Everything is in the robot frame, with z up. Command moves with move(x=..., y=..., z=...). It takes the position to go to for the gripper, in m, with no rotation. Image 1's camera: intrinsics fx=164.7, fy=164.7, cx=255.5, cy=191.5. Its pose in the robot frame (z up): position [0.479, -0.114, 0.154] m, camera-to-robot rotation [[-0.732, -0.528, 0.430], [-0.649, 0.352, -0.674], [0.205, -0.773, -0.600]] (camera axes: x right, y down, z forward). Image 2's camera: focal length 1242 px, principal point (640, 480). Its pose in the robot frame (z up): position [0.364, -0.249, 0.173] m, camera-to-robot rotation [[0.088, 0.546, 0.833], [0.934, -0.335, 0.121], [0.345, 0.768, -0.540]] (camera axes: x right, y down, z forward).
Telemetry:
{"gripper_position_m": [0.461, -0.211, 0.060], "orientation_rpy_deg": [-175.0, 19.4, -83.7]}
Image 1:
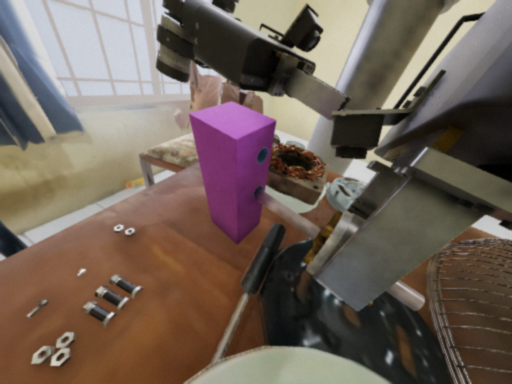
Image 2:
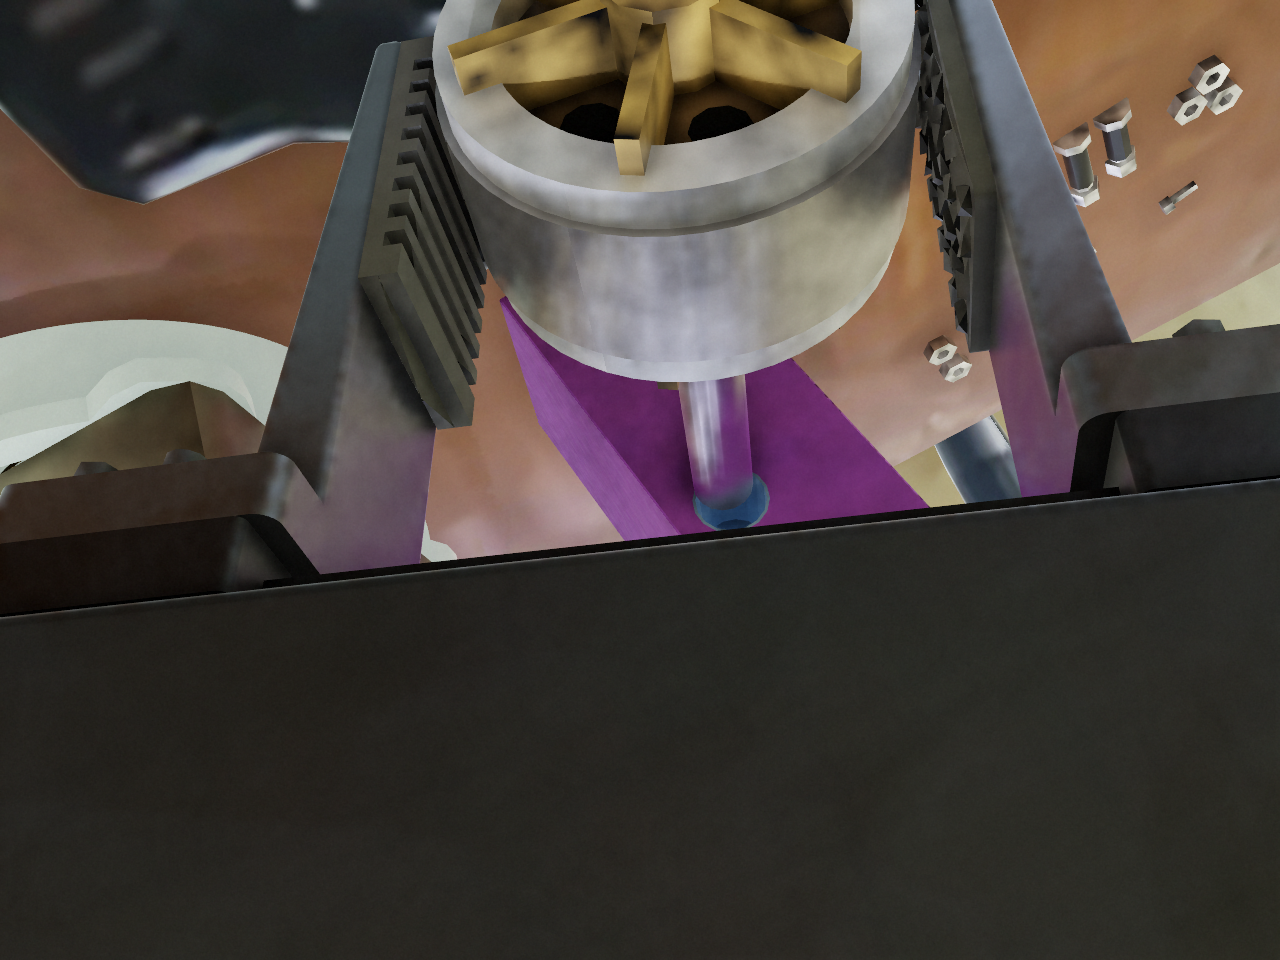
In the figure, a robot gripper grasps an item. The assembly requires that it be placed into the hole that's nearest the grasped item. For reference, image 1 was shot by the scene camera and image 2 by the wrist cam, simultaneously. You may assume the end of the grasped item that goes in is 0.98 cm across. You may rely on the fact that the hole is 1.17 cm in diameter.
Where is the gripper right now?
[0.461, -0.211, 0.060]
